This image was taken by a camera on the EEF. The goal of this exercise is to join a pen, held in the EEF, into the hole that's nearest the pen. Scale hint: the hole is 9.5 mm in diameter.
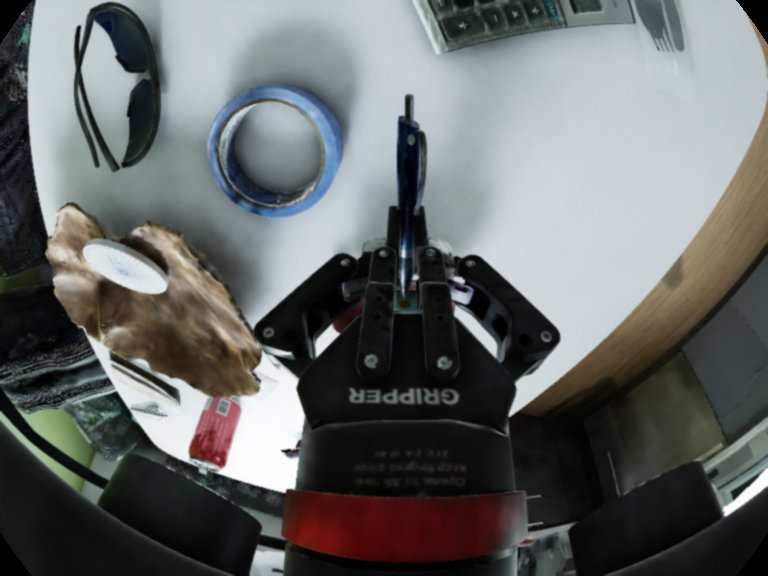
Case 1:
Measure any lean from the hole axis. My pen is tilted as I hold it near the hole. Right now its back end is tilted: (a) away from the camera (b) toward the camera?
b
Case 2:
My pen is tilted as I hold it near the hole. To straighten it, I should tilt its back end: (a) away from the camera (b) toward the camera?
a
